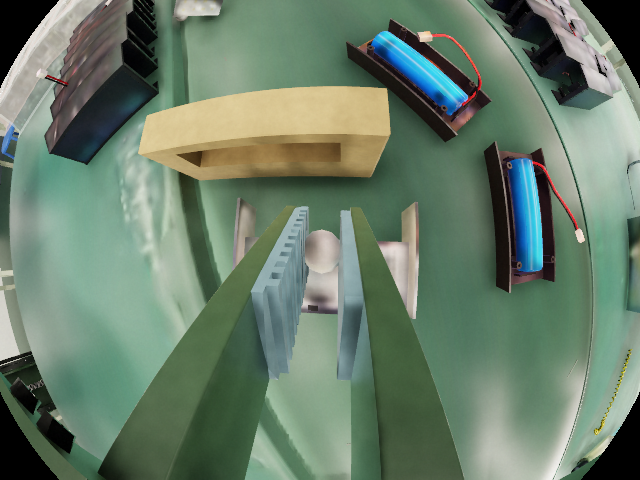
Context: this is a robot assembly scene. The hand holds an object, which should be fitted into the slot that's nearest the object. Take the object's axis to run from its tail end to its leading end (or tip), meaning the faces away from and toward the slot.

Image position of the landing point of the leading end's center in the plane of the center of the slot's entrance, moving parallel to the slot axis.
(328, 156)
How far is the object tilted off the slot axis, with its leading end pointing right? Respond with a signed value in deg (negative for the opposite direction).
1
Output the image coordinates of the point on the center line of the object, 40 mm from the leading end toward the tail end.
(323, 303)
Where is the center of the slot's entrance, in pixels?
(256, 155)
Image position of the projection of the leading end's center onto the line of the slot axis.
(252, 202)
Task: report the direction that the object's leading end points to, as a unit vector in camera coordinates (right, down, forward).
[0.04, -0.99, 0.09]
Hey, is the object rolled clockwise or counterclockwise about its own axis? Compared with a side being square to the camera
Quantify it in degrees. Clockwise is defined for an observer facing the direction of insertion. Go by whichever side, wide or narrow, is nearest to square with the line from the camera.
Counterclockwise, 3 degrees
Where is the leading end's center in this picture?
(327, 204)
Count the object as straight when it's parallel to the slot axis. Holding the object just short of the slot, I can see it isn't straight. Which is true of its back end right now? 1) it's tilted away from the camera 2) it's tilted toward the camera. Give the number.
2
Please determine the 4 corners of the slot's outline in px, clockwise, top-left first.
(175, 154), (340, 142), (340, 161), (200, 167)
